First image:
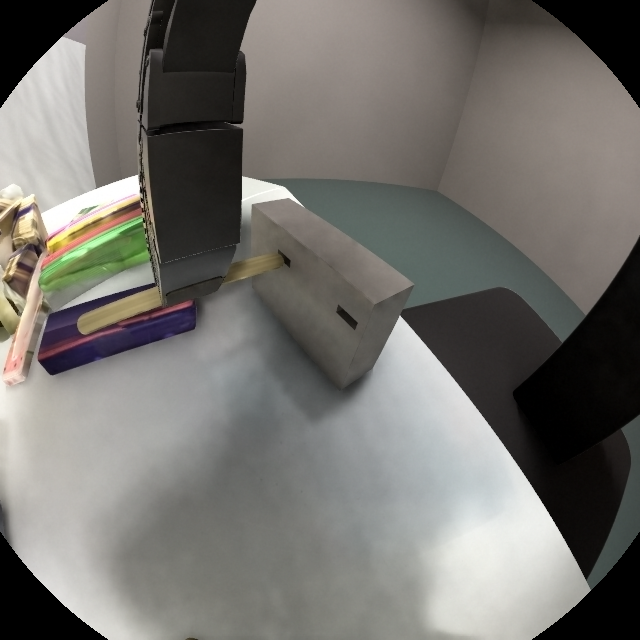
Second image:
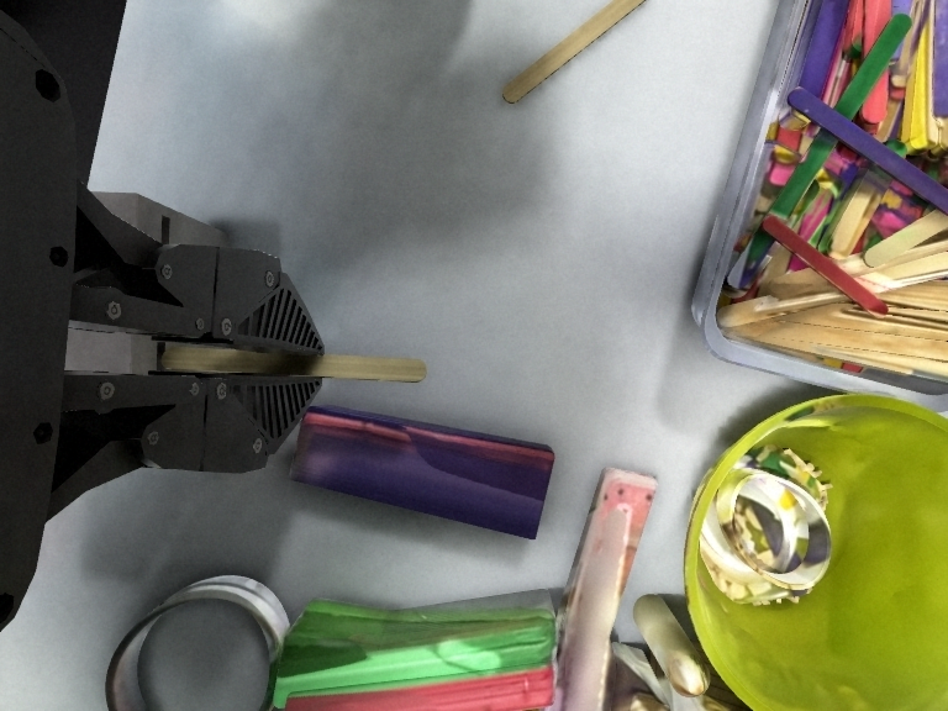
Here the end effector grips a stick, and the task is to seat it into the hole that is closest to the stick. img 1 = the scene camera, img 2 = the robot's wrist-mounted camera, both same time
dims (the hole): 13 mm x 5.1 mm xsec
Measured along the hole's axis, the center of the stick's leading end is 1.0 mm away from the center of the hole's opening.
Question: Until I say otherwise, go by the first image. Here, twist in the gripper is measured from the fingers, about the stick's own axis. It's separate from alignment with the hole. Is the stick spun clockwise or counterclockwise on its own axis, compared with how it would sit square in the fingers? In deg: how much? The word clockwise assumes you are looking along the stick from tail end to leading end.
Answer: Clockwise, 19°
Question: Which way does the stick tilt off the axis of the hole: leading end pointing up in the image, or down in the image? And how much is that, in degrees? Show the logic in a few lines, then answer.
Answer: Leading end at (282, 258)
50 mm back along its center line: (193, 284)
If it were straight, that would be at (194, 287)
The difference has a component of 3.7 px up in the image
At about 2.1 px/mm, that's 3.7 / 2.1 = 1.8 mm
Its tail end leans asin(1.8 / 50) = 2° that way, so its leading end points down in the image
So: Down, 2°
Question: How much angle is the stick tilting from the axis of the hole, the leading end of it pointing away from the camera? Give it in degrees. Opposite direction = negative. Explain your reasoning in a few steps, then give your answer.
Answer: If it were straight, the stick would be seen about 62° from end-on
It's seen about 61° from end-on
Its tail end leans 62 - 61 = 1° towards the camera, so its leading end points away from the camera
So: 1
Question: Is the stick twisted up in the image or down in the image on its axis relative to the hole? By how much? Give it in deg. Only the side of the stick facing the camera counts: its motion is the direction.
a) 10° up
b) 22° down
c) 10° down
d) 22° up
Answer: b
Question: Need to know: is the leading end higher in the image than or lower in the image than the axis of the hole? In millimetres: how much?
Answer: 0.0 mm
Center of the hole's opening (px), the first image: (283, 258)
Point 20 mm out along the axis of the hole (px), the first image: (251, 268)
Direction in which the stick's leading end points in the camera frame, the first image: [0.78, -0.33, 0.54]
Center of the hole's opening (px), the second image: (160, 357)
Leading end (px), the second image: (162, 357)
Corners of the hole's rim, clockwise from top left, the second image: (157, 342), (165, 342), (164, 373), (156, 373)
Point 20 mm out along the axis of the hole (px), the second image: (208, 360)
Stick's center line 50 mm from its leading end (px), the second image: (280, 363)
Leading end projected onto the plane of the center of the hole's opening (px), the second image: (160, 357)
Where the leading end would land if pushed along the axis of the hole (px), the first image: (284, 258)
